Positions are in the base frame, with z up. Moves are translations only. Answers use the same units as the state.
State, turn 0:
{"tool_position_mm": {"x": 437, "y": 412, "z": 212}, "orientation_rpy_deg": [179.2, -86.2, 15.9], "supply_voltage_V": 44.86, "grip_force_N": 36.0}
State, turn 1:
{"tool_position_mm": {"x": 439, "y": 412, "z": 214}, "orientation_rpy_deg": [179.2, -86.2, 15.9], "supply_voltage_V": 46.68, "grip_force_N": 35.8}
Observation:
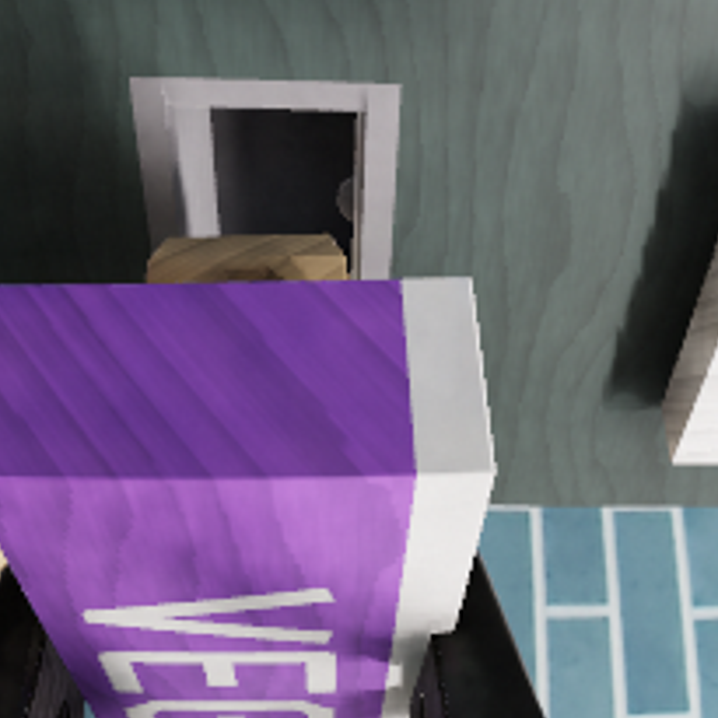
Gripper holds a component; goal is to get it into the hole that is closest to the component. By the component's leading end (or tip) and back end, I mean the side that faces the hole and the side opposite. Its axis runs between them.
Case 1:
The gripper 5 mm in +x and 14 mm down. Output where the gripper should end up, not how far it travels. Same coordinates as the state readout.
{"x": 444, "y": 412, "z": 200}
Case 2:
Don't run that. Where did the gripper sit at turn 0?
{"x": 437, "y": 412, "z": 212}
